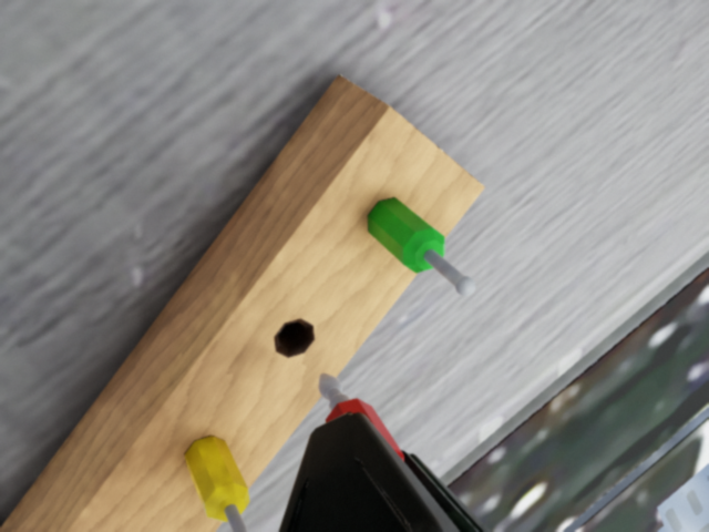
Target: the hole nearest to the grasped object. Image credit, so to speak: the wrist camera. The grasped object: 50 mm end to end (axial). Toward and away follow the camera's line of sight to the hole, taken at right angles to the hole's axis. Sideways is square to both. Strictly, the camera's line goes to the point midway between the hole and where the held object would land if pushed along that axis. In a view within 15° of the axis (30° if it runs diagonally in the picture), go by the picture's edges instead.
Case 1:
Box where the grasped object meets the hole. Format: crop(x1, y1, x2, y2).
crop(240, 290, 390, 440)
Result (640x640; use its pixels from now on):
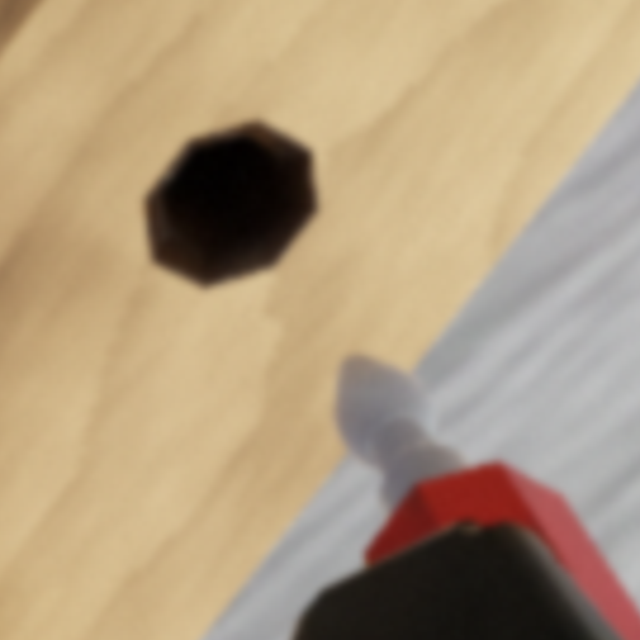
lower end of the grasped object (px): [354, 367]
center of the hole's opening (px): [231, 205]
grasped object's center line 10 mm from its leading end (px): [417, 474]
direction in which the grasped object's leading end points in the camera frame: [-0.31, -0.36, 0.88]

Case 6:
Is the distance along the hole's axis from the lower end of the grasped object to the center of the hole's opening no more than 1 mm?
no
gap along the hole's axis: 13.0 mm
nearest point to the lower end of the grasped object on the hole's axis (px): [331, 345]
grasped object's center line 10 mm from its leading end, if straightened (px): [441, 488]
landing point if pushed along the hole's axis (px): [253, 226]

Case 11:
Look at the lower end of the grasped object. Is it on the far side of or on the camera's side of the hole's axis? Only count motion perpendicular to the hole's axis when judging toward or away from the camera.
far side

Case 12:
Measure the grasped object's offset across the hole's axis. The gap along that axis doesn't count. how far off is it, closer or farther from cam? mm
farther, 1.9 mm

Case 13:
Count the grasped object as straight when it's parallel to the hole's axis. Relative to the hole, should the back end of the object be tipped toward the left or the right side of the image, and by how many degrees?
Toward the right side, 2.7 degrees

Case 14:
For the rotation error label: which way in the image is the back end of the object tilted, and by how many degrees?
Left, 2.7°

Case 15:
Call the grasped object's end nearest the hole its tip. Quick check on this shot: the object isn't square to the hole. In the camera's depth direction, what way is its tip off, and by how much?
Away from the camera, 8.1°

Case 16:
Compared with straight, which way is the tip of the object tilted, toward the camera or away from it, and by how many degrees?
Away from the camera, 8.1°
